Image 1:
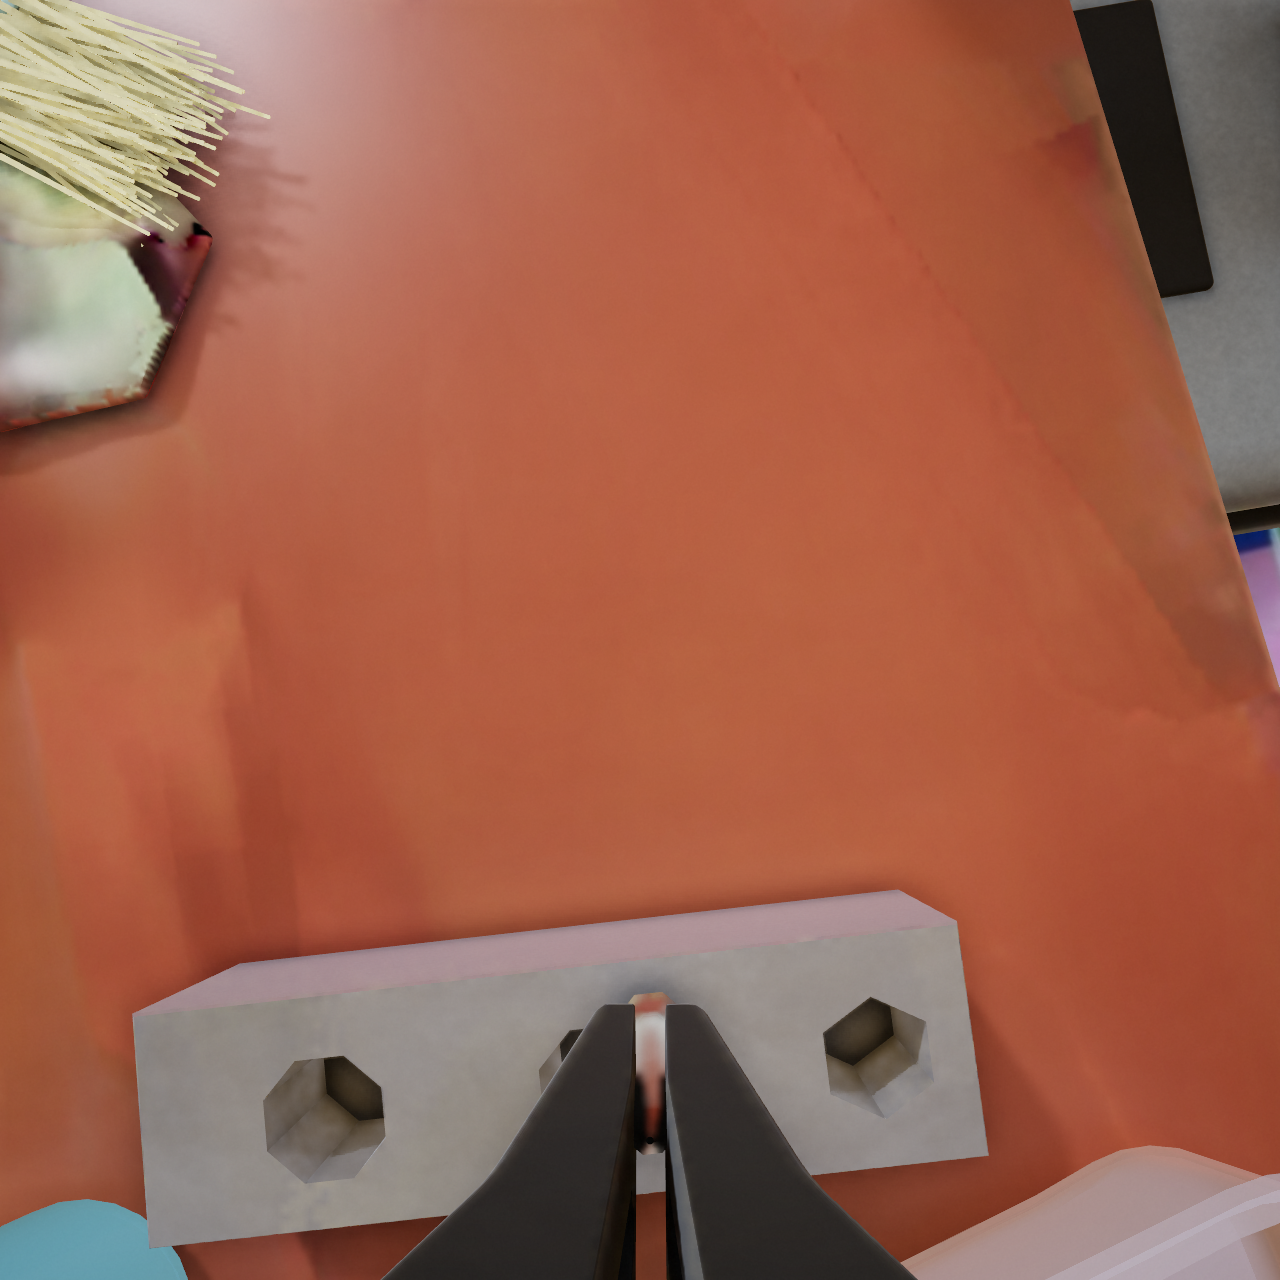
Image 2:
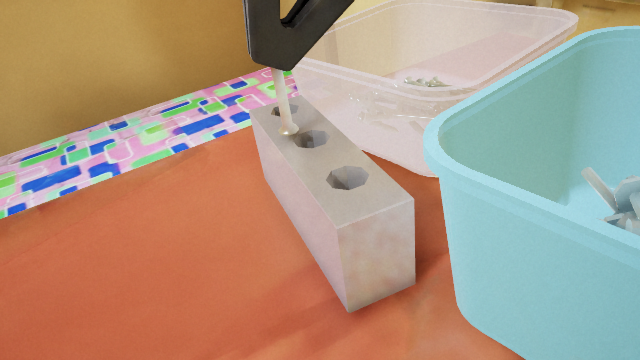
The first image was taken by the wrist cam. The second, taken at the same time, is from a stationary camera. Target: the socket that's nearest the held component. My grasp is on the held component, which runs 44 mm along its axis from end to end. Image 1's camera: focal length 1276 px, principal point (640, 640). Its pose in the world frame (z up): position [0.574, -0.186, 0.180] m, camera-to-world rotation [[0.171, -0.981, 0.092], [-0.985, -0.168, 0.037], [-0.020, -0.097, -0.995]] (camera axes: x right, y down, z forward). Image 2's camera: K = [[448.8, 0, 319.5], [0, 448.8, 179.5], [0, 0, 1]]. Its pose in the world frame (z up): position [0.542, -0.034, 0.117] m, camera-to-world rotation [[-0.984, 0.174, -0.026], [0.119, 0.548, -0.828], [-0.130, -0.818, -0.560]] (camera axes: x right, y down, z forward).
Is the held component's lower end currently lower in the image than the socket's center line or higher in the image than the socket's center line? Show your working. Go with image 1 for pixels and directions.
Leading end at (651, 1026), socket at (600, 1088)
Gap along the axis ≈ 2.0 mm
Pushed straight in, it lands at (652, 1022)
Its miss has a component of 66.3 px toward the top of the picture
Scale that way ≈ 9.21 px/mm
Offset = 66.3 / 9.21 = 7.2 mm
=> Higher
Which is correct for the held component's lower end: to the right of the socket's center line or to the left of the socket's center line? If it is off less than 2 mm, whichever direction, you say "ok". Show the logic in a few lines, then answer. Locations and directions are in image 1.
Leading end at (651, 1026), socket at (600, 1088)
Gap along the axis ≈ 2.0 mm
Pushed straight in, it lands at (652, 1022)
Its miss has a component of 51.4 px right
Scale that way ≈ 8.96 px/mm
Offset = 51.4 / 8.96 = 5.7 mm
=> Right
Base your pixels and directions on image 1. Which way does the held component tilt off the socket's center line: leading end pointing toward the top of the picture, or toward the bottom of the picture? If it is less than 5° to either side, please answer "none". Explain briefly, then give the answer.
Leading end at (651, 1026)
30 mm back along its center line: (650, 1094)
If it were straight, that would be at (648, 1096)
The difference has a component of 2.5 px toward the top of the picture
At about 11.87 px/mm, that's 2.5 / 11.87 = 0.2 mm
Its back end leans asin(0.2 / 30) = 0° that way
=> none
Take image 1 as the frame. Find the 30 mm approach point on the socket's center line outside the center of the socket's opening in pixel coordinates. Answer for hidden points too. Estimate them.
(583, 1174)
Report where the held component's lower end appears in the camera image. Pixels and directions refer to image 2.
(289, 132)
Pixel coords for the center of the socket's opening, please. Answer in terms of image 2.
(311, 138)
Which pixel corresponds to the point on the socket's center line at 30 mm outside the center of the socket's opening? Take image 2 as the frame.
(299, 63)
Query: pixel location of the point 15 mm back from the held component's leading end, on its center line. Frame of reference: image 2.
(282, 96)
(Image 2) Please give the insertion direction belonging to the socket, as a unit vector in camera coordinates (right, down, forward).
[0.13, 0.82, 0.56]
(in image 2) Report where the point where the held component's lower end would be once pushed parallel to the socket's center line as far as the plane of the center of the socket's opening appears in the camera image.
(290, 137)
